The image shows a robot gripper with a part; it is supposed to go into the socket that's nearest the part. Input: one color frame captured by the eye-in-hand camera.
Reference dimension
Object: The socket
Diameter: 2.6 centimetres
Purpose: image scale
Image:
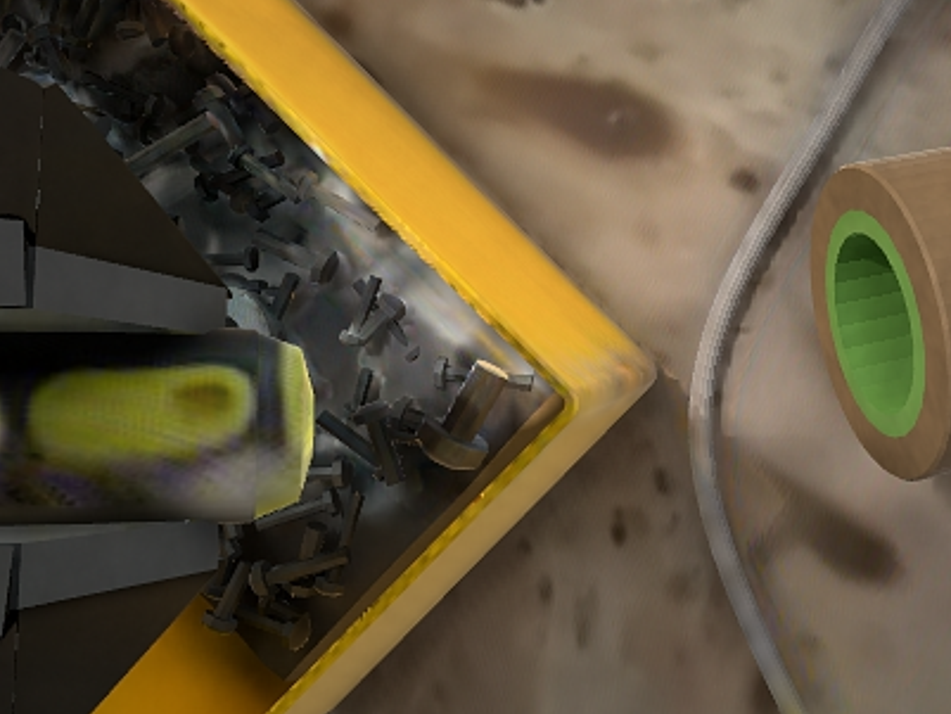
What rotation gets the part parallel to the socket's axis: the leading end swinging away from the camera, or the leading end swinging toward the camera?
toward
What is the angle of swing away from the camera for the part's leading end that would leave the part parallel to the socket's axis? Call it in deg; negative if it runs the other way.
-4
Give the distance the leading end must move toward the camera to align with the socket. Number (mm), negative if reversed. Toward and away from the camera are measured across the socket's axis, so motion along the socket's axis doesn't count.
3.0
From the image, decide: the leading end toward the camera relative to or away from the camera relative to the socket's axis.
away
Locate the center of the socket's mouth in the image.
x=871, y=324
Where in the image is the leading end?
x=312, y=424
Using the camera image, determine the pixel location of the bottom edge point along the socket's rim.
x=891, y=415
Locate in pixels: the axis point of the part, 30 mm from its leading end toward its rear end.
x=43, y=428
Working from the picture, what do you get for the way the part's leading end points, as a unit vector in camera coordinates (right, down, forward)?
[0.94, 0.02, 0.35]
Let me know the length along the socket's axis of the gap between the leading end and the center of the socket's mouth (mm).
75.5 mm
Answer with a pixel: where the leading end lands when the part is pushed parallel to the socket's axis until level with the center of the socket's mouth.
x=860, y=310
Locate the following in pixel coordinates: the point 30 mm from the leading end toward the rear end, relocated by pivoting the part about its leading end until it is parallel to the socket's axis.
x=50, y=478
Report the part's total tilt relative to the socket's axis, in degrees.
12°
